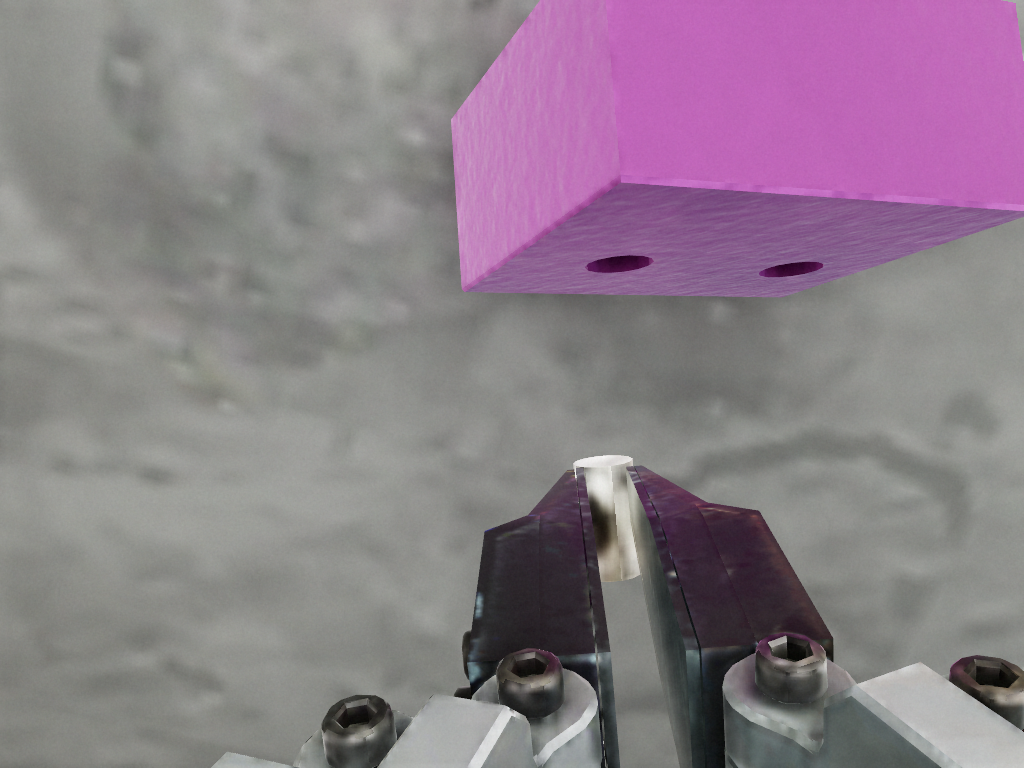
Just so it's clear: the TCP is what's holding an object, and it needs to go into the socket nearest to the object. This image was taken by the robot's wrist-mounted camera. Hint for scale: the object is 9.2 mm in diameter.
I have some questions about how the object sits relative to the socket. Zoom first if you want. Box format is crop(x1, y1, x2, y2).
crop(350, 190, 870, 710)
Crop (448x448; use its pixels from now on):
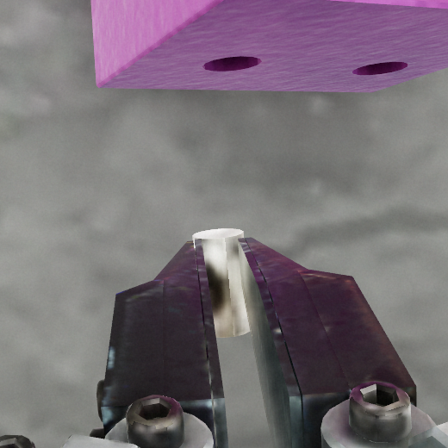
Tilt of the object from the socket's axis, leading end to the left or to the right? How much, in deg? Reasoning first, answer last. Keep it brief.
Leading end at [217, 233]
10 mm back along its center line: [222, 288]
If it were straight, that would be at [222, 289]
The difference has a component of 0.6 px to the right
At about 5.61 px/mm, that's 0.6 / 5.61 = 0.1 mm
Its tail end leans asin(0.1 / 10) = 1° that way, so its leading end points to the left
Answer: 1° left
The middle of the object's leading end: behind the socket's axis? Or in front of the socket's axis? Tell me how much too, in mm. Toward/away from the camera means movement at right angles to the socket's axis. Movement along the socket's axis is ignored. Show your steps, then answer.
Leading end at [217, 233], socket at [231, 64]
Gap along the axis ≈ 29.1 mm
Pushed straight in, it lands at [205, 74]
Its miss has a component of 8.2 px away from the viewer
Scale that way ≈ 1.28 px/mm
Offset = 8.2 / 1.28 = 6.4 mm
Answer: 6.4 mm behind
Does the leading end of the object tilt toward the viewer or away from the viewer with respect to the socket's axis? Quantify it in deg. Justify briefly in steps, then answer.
If it were straight, the object would be seen about 89° from end-on
It's seen about 101° from end-on
Its tail end leans 101 - 89 = 12° away from the viewer, so its leading end points toward the viewer
Answer: 12° toward
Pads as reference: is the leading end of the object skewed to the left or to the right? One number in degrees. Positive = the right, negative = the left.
-1
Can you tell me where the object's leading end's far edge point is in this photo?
[217, 228]
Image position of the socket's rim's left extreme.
[202, 66]
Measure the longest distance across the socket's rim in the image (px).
59
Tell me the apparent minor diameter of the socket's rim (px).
14
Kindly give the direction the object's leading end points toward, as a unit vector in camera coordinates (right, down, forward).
[-0.10, -0.99, -0.09]
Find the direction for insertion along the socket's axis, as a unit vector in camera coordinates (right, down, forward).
[-0.07, -0.99, 0.11]
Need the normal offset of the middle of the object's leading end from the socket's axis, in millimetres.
8.1
